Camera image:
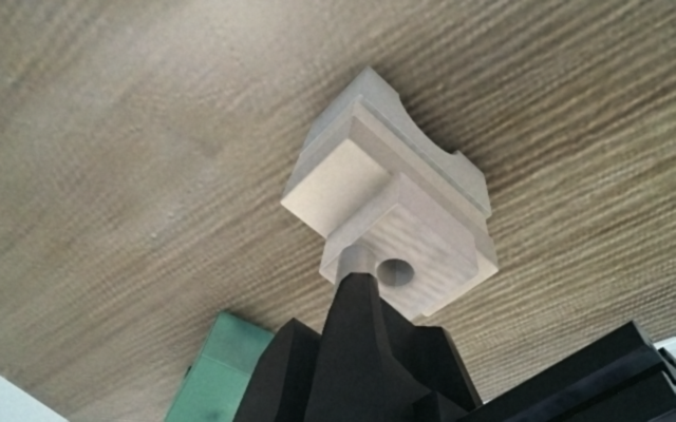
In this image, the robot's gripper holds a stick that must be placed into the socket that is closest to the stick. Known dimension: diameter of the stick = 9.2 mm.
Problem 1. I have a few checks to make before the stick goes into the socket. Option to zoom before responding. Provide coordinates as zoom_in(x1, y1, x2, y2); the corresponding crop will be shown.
zoom_in(260, 180, 440, 360)
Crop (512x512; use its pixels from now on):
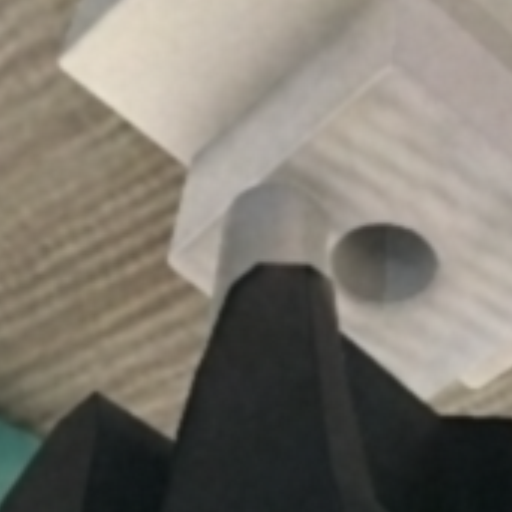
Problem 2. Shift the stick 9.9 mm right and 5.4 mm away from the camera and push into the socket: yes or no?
No. Swing the stick's tail end 3.0° away from the camera, pivoting on its leading end. Then make that move, and guide it straight in.
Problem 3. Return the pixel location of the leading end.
(276, 224)
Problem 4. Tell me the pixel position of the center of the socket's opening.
(383, 269)
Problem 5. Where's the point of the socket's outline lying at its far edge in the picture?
(378, 309)
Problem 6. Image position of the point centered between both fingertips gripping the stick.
(257, 420)
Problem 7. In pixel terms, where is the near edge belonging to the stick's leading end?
(279, 180)
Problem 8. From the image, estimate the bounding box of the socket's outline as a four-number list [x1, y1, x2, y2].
[329, 227, 437, 309]
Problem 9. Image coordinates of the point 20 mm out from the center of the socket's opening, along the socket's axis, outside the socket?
(374, 434)
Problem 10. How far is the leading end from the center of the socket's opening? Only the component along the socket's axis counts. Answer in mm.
2.0 mm
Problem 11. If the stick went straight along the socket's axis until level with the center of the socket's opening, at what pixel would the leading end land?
(278, 210)
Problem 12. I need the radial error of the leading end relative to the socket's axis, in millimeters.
11.2
